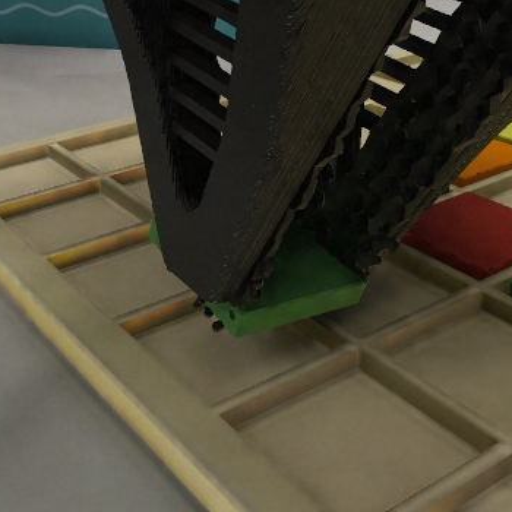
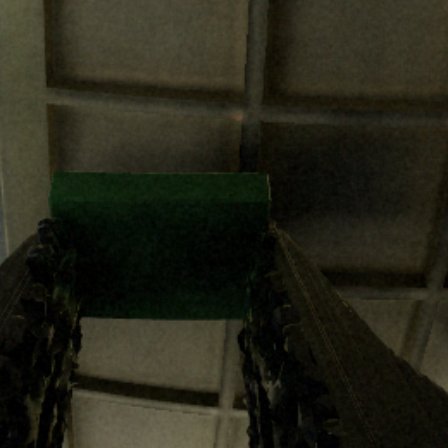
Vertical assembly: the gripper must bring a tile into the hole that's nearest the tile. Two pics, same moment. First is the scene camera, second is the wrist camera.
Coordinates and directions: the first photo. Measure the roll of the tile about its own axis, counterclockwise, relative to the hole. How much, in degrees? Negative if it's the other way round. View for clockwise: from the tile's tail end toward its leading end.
+1

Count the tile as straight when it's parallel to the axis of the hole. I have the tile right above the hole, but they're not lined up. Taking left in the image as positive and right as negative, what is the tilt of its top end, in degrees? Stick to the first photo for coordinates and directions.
-16°

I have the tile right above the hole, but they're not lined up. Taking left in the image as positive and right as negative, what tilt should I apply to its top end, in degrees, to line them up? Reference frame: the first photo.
16°

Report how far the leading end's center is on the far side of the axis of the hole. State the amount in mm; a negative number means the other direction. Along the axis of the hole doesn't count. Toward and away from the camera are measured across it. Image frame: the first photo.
+3.1

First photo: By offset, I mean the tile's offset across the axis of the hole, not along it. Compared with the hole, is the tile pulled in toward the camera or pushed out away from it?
Pushed out

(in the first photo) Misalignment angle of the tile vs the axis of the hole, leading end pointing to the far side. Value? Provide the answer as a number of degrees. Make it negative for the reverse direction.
+8

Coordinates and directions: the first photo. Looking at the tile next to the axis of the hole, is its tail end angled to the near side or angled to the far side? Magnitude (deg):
8 deg to the near side
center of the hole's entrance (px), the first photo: (229, 333)
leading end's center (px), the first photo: (251, 269)
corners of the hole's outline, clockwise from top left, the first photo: (115, 324), (246, 275), (349, 342), (207, 406)
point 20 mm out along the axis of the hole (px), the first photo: (226, 223)
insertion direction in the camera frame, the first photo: [0.04, 0.93, 0.37]
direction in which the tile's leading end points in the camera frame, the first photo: [-0.23, 0.84, 0.49]
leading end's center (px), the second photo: (162, 238)
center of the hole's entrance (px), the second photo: (141, 196)
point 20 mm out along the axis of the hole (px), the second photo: (107, 279)
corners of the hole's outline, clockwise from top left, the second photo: (45, 101), (242, 119), (231, 280), (53, 258)
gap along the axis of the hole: 10.1 mm
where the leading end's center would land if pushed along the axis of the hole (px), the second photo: (175, 199)
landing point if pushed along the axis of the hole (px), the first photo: (252, 322)

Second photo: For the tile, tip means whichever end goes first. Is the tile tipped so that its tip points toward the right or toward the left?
Its tip points toward the left.

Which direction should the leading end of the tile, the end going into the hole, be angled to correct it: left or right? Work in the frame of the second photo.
right
